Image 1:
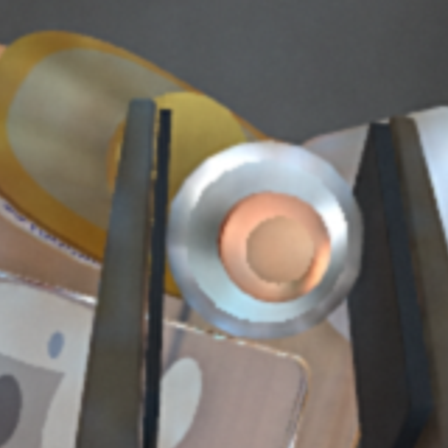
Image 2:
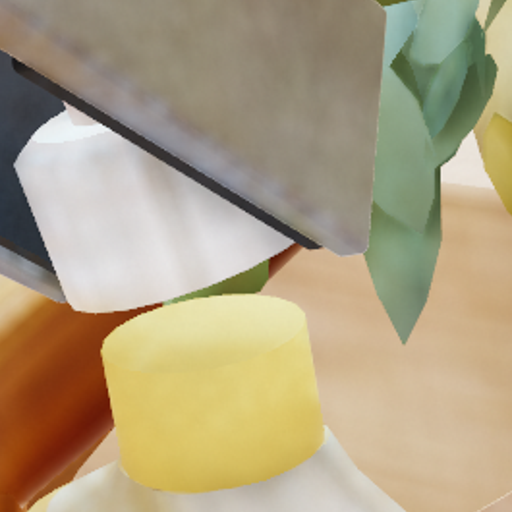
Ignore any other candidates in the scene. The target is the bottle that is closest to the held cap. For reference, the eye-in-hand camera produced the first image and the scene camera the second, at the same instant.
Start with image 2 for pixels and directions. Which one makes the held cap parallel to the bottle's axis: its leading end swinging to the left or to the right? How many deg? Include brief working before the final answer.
Leading end at (195, 253)
10 mm back along its center line: (164, 172)
If it were straight, that would be at (181, 169)
The difference has a component of 16.5 px to the left
At about 8.87 px/mm, that's 16.5 / 8.87 = 1.9 mm
Its back end leans asin(1.9 / 10) = 11° that way, so its leading end points to the right
=> 11° left

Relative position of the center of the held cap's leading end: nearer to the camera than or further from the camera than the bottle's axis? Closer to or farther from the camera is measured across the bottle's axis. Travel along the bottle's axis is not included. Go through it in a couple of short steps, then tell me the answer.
Image 2: leading end at (195, 253), bottle at (203, 332)
Image 1: leading end at (256, 234), bottle at (184, 159)
Let g be the gap along the axis, d the offset away from image 2's camera, and s the offset to the right in image 2
s ≈ 0.8 mm
In image 2 it looks 8.9 mm out along the axis: 0.94 g + 0.34 d = 8.9
In image 1 it looks 15.5 mm across the axis (down is positive): -0.95 d - 0.3 s = 15.5
Solving: g = 15.5 mm, d = -16.6 mm
=> nearer

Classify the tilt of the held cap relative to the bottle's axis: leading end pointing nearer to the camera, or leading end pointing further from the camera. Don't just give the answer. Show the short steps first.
Leading end at (195, 253)
10 mm back along its center line: (164, 172)
If it were straight, that would be at (181, 169)
The difference has a component of 1.8 px further from the camera
At about 2.53 px/mm, that's 1.8 / 2.53 = 0.7 mm
Its back end leans asin(0.7 / 10) = 4° that way, so its leading end points nearer to the camera
=> nearer
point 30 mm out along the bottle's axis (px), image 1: (224, 149)
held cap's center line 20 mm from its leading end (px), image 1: (268, 242)
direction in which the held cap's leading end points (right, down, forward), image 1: [-0.09, -0.09, 0.99]
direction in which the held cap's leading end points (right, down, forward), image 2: [0.36, 0.92, 0.15]
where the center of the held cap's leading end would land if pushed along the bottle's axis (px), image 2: (218, 380)
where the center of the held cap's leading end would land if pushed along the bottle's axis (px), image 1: (233, 232)
